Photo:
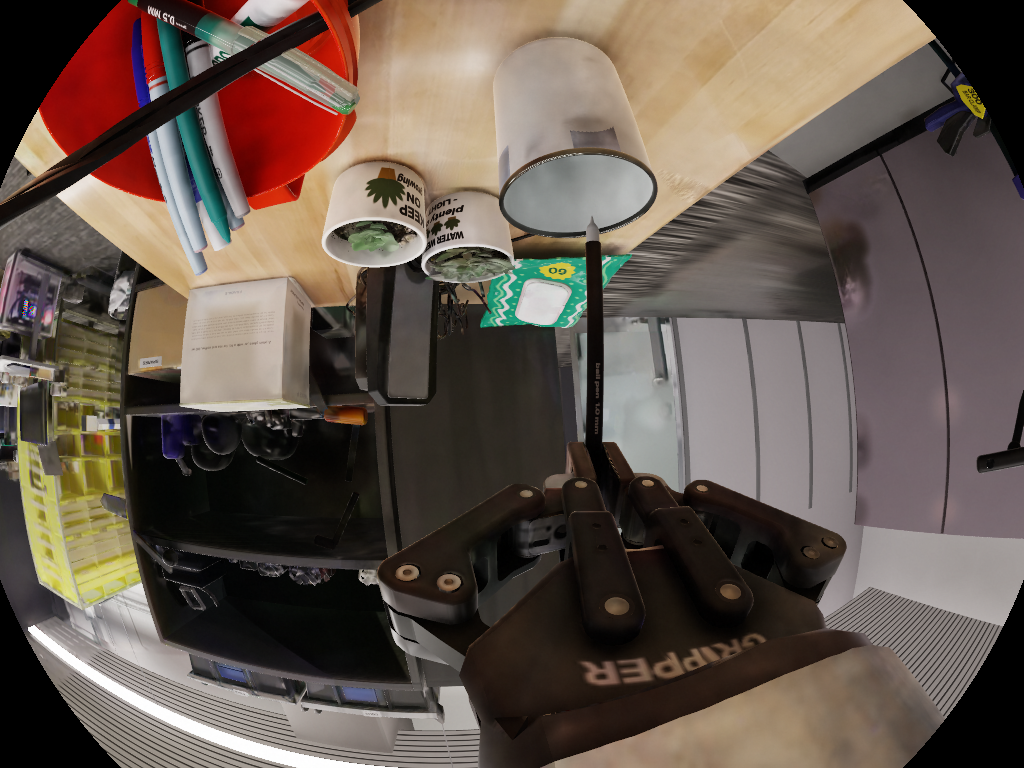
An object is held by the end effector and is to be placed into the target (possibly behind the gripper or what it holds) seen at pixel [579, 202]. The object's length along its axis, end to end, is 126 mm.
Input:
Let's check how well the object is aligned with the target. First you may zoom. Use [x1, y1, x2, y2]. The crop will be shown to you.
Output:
[440, 40, 750, 350]
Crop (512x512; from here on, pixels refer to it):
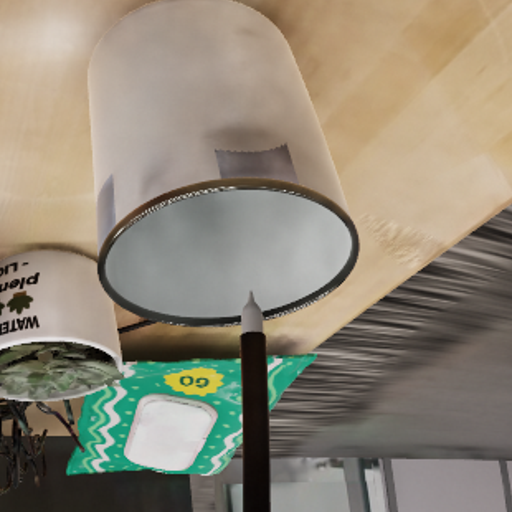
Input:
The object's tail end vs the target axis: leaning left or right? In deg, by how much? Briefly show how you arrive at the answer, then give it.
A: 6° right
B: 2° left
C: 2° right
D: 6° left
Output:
Leading end at (250, 290)
50 mm back along its center line: (256, 456)
If it were straight, that would be at (276, 454)
The difference has a component of 20.2 px left
At about 3.74 px/mm, that's 20.2 / 3.74 = 5.4 mm
Its tail end leans asin(5.4 / 50) = 6° that way, so its leading end points right
Answer: D
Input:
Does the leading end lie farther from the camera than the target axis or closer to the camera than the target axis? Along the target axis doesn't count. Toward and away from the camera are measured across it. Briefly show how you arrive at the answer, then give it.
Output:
Leading end at (250, 290), target at (230, 268)
Gap along the axis ≈ 3.6 mm
Pushed straight in, it lands at (248, 280)
Its miss has a component of 14.2 px farther from the camera
Scale that way ≈ 1.8 px/mm
Offset = 14.2 / 1.8 = 7.9 mm
Answer: Farther
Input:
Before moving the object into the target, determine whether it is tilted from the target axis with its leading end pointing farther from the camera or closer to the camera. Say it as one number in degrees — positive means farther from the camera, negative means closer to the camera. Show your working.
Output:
Leading end at (250, 290)
50 mm back along its center line: (256, 456)
If it were straight, that would be at (276, 454)
The difference has a component of 1.2 px farther from the camera
At about 0.98 px/mm, that's 1.2 / 0.98 = 1.2 mm
Its tail end leans asin(1.2 / 50) = 1° that way, so its leading end points closer to the camera
Answer: -1
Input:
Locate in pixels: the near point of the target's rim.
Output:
(214, 192)
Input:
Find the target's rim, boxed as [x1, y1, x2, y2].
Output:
[105, 189, 352, 326]
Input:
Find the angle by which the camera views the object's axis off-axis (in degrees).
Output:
61°
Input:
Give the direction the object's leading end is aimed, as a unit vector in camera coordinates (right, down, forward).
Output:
[0.02, -1.00, 0.05]
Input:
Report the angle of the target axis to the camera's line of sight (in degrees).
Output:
58°
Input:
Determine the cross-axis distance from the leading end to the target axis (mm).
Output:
9.1 mm
